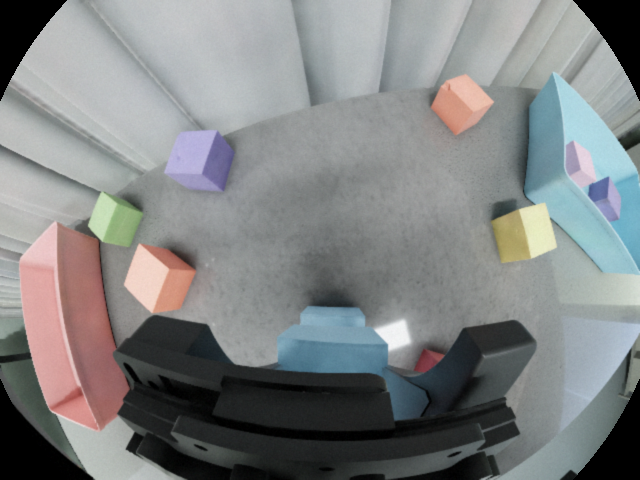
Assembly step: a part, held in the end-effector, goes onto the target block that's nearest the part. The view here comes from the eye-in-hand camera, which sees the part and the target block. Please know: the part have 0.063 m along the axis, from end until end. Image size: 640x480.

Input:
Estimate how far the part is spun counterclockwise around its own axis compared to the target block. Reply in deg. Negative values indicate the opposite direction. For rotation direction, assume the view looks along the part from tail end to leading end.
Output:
0

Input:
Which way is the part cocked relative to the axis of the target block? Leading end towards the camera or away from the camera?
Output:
away

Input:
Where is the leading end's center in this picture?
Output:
(331, 361)

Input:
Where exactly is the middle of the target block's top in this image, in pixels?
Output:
(331, 348)

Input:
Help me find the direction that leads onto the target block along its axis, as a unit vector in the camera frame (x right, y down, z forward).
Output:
[0.06, 0.15, 0.99]

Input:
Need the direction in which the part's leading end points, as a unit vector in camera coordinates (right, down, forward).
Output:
[0.06, 0.22, 0.97]

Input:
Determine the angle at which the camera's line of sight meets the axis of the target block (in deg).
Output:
17°

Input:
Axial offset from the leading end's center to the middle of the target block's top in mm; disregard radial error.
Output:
Hard to tell from this far: probably 28 to 51 mm. A closer look would help.
